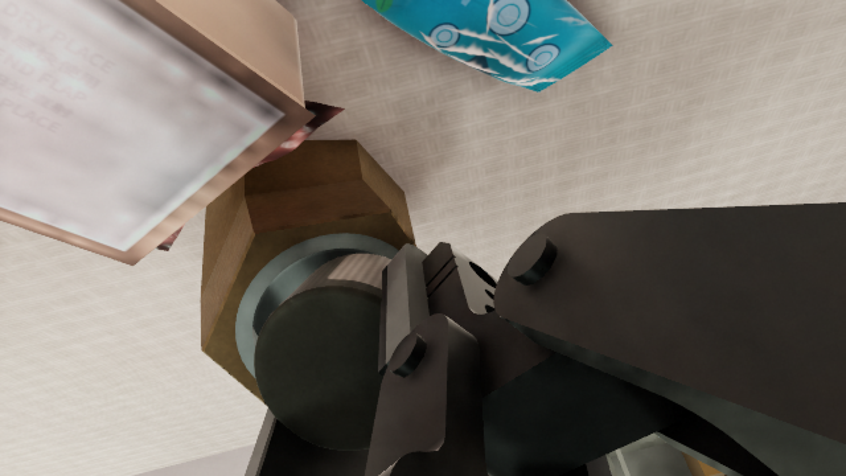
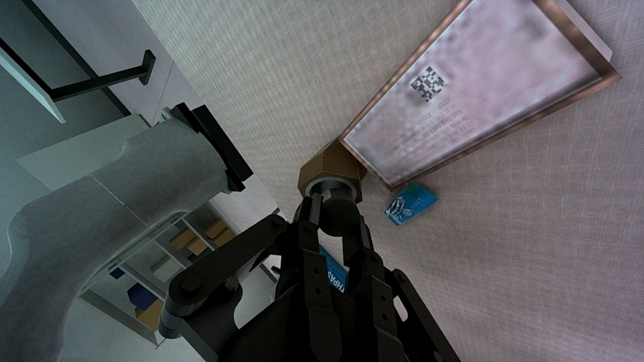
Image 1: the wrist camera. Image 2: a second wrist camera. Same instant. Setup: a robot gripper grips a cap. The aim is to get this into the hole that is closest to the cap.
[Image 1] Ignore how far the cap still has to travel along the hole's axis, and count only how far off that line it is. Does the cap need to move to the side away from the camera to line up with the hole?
Yes
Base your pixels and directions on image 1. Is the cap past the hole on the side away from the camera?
No
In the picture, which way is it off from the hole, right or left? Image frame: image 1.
right
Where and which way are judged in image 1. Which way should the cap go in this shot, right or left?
It should go left.
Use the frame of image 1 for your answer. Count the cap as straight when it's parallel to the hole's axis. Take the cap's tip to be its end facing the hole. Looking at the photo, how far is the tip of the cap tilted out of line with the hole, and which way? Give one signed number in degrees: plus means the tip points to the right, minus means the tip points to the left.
22°
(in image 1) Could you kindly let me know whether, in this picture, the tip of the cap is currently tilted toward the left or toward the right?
The tip is tilted toward the right.
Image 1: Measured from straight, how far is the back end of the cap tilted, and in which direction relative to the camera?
20°, toward the camera
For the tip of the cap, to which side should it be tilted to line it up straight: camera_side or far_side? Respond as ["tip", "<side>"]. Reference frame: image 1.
["tip", "camera_side"]
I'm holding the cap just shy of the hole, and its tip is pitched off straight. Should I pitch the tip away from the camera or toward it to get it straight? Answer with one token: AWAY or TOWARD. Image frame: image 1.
TOWARD
